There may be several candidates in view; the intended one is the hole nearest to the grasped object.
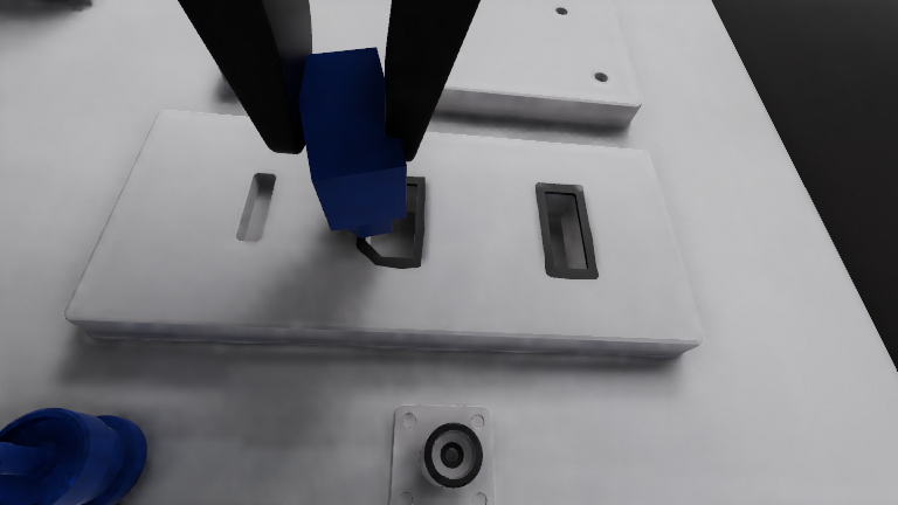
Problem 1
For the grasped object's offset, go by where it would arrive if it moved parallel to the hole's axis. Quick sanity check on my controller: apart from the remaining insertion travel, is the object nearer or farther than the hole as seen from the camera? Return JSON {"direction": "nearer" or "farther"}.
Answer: {"direction": "farther"}
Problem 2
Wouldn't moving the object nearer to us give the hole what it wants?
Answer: Yes
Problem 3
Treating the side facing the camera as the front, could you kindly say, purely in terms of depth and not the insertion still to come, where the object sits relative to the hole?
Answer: Behind it
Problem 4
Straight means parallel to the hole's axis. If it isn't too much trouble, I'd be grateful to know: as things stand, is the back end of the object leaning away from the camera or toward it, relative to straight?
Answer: Toward
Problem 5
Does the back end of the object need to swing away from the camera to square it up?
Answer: Yes
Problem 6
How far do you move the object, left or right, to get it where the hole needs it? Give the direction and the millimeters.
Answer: 5 mm right
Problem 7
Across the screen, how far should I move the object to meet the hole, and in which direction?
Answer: 5 mm to the right
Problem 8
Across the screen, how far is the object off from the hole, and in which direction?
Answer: 5 mm to the left
